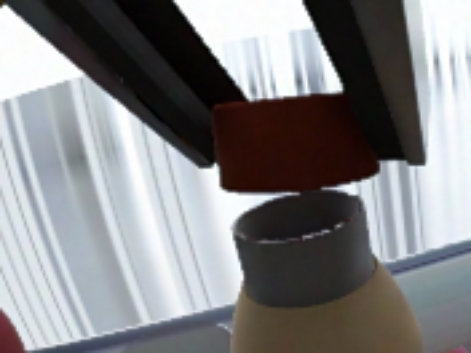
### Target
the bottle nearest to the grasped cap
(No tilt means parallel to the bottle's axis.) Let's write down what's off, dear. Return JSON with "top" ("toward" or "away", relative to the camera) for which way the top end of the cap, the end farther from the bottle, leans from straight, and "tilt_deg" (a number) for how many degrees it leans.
{"top": "away", "tilt_deg": 7}

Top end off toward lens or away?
away

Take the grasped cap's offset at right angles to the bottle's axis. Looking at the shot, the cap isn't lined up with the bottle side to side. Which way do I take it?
Left

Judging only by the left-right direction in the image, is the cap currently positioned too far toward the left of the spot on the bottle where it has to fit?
No

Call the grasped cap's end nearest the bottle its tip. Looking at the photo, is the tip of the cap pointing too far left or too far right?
It's pointing too far left.

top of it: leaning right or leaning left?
right
